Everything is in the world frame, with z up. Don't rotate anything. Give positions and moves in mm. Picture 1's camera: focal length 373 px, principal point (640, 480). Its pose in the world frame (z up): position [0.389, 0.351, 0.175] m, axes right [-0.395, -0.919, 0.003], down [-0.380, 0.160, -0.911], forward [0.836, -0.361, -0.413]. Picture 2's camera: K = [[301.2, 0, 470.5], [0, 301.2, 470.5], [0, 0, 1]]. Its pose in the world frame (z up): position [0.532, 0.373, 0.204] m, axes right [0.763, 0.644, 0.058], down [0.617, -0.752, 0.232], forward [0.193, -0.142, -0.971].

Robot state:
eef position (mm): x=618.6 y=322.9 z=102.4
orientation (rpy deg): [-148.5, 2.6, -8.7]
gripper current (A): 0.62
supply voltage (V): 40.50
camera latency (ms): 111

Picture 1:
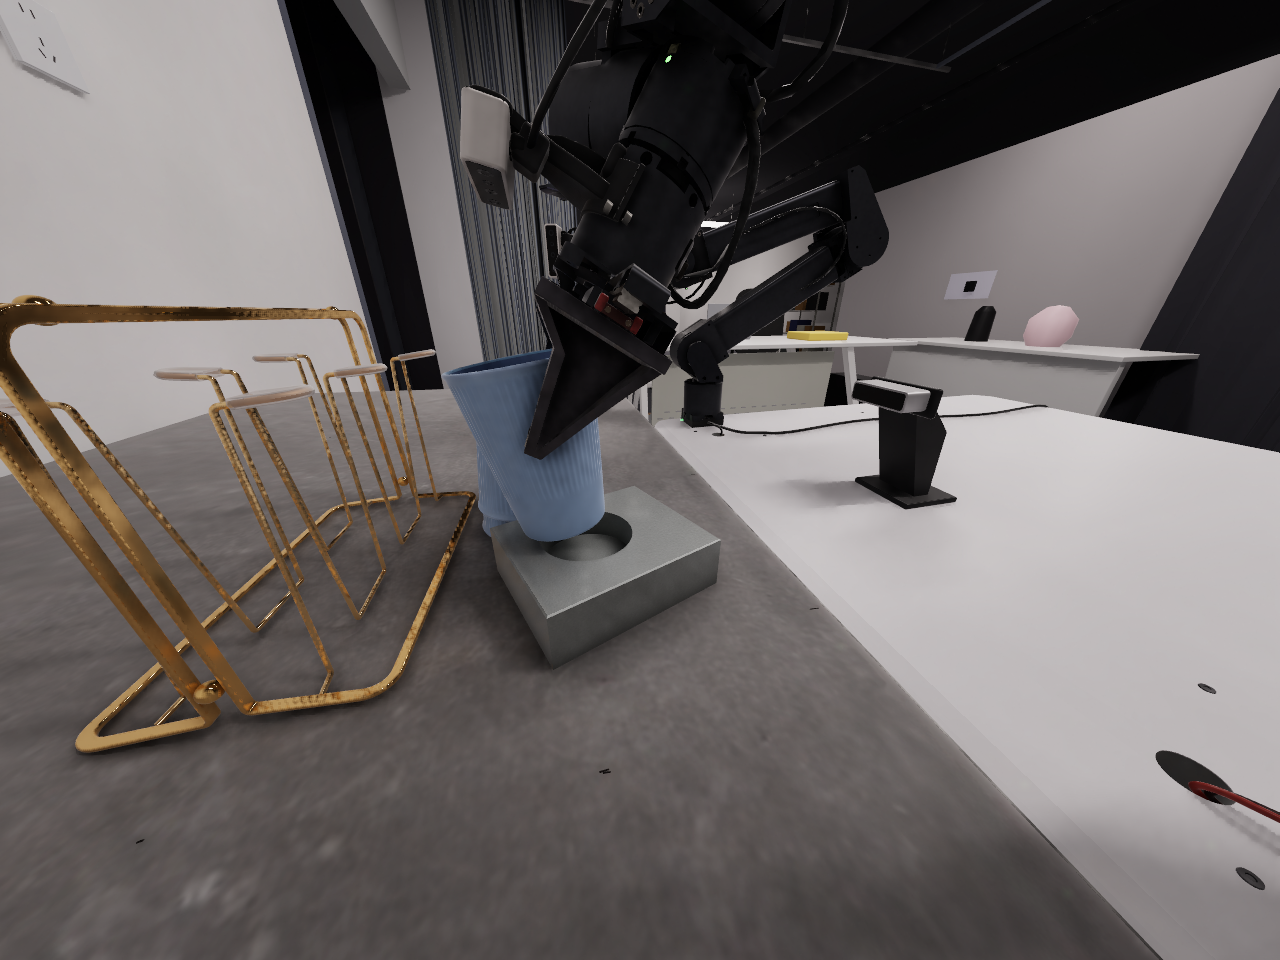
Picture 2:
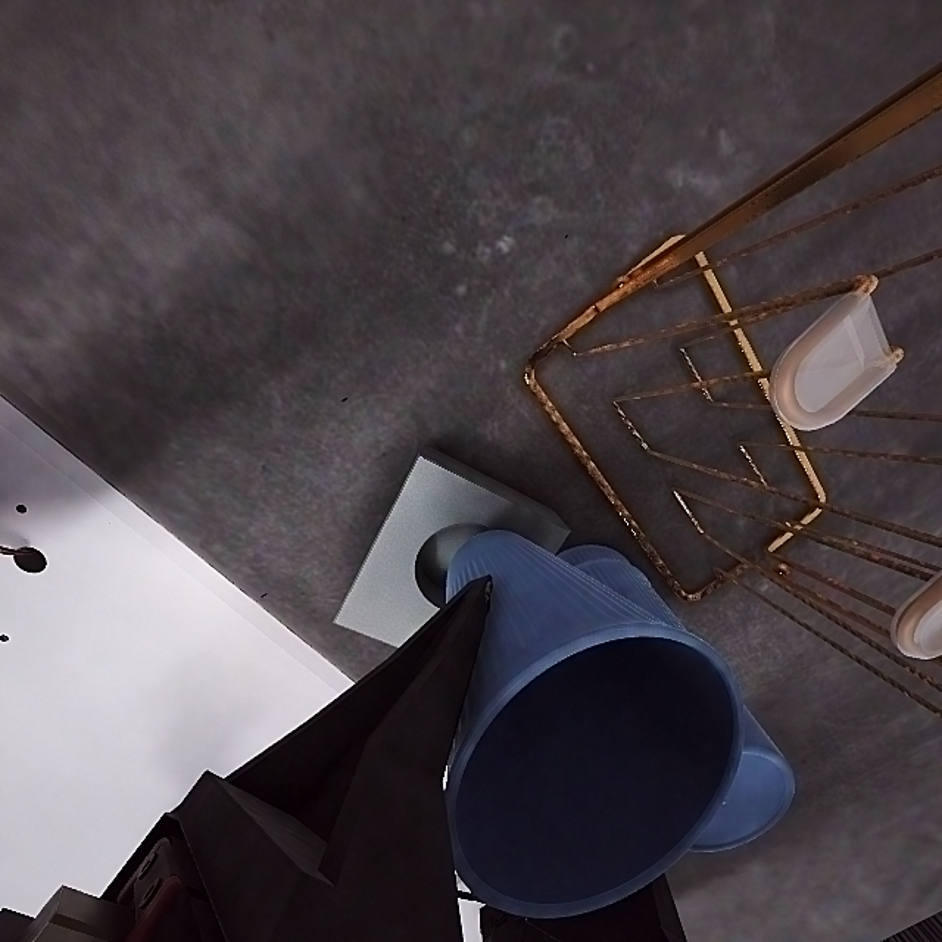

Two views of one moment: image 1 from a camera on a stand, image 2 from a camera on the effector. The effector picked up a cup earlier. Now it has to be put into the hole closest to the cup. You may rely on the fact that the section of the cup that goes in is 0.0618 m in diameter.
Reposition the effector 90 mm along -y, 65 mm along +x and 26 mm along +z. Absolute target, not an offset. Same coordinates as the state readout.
x=683.6 y=232.9 z=128.4
